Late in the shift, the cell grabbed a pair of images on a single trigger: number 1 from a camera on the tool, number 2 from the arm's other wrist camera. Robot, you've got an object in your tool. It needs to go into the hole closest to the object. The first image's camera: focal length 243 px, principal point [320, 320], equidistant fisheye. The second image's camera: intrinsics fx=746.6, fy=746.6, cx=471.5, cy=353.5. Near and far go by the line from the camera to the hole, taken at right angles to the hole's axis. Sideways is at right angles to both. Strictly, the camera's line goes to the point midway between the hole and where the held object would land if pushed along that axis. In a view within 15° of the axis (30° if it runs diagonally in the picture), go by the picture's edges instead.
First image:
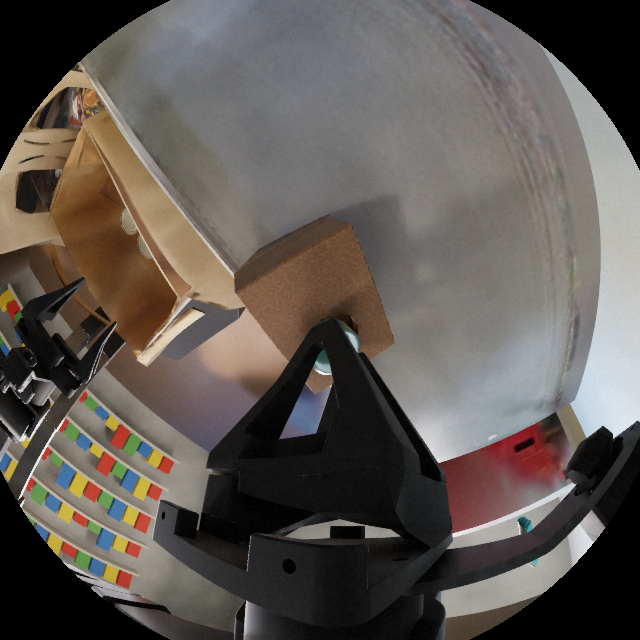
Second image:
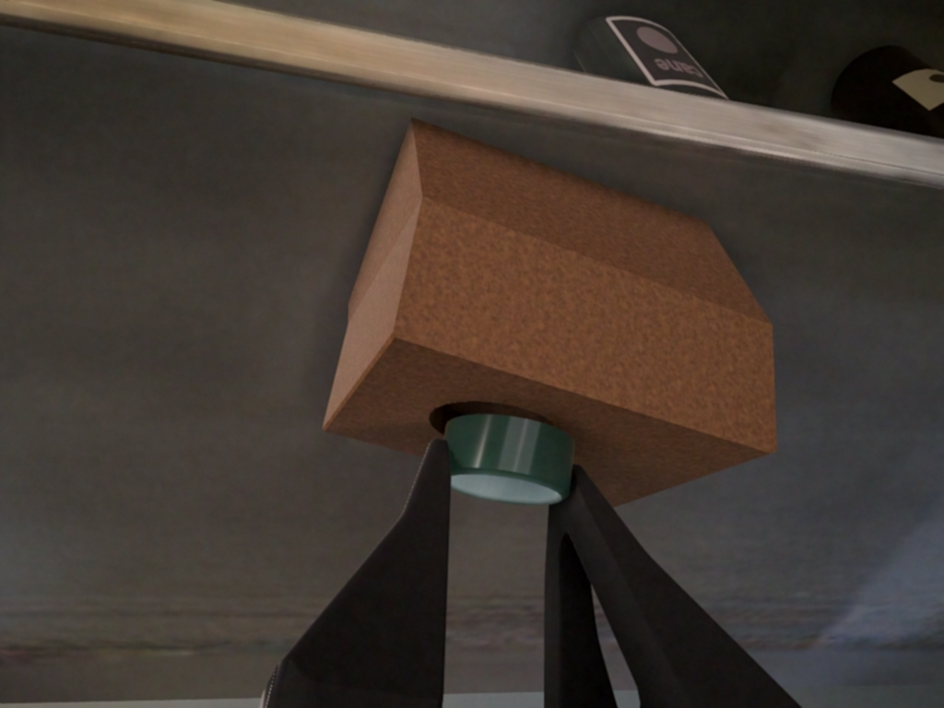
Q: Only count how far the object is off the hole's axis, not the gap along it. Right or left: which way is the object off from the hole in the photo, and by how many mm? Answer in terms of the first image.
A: Left, 4.8 mm
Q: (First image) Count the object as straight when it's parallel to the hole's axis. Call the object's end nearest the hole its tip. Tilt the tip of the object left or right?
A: Right
